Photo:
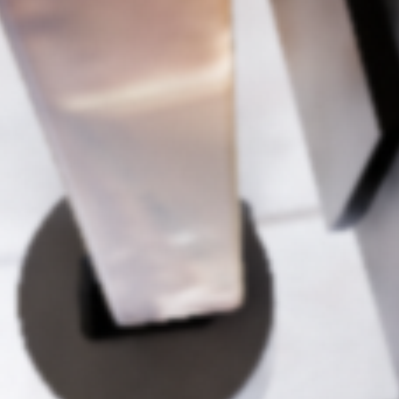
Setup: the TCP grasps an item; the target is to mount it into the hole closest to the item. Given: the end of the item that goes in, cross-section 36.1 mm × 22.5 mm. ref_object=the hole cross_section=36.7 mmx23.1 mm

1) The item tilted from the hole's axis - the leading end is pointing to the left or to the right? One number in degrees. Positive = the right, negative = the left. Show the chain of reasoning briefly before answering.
Leading end at (172, 275)
50 mm back along its center line: (160, 214)
If it were straight, that would be at (155, 212)
The difference has a component of 4.3 px to the right
At about 4.15 px/mm, that's 4.3 / 4.15 = 1.0 mm
Its tail end leans asin(1.0 / 50) = 1° that way, so its leading end points to the left
Answer: -1
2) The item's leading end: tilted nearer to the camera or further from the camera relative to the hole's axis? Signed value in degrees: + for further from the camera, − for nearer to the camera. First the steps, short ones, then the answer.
Leading end at (172, 275)
50 mm back along its center line: (160, 214)
If it were straight, that would be at (155, 212)
The difference has a component of 3.8 px nearer to the camera
At about 4.12 px/mm, that's 3.8 / 4.12 = 0.9 mm
Its tail end leans asin(0.9 / 50) = 1° that way, so its leading end points further from the camera
Answer: +1
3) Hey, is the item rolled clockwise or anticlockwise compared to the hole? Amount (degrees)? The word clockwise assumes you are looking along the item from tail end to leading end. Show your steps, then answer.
Across its leading end, its midline runs from (108, 285) to (237, 265)
Matched to the hole, that would run from (108, 283) to (237, 267)
So it's rolled about 2° anticlockwise
Answer: anticlockwise, 2°
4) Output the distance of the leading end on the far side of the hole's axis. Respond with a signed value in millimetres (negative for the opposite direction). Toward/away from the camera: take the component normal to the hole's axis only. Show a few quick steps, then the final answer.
Leading end at (172, 275), hole at (143, 290)
Gap along the axis ≈ 1.0 mm
Pushed straight in, it lands at (173, 276)
Its miss has a component of 3.2 px further from the camera
Scale that way ≈ 3.72 px/mm
Offset = 3.2 / 3.72 = 0.9 mm
Answer: +0.9
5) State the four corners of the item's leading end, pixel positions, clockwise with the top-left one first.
(103, 245), (229, 225), (245, 306), (114, 327)
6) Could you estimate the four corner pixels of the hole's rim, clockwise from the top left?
(74, 256), (202, 239), (215, 325), (81, 342)
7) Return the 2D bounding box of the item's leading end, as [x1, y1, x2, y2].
[103, 225, 245, 327]
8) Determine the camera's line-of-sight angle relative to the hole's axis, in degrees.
17°
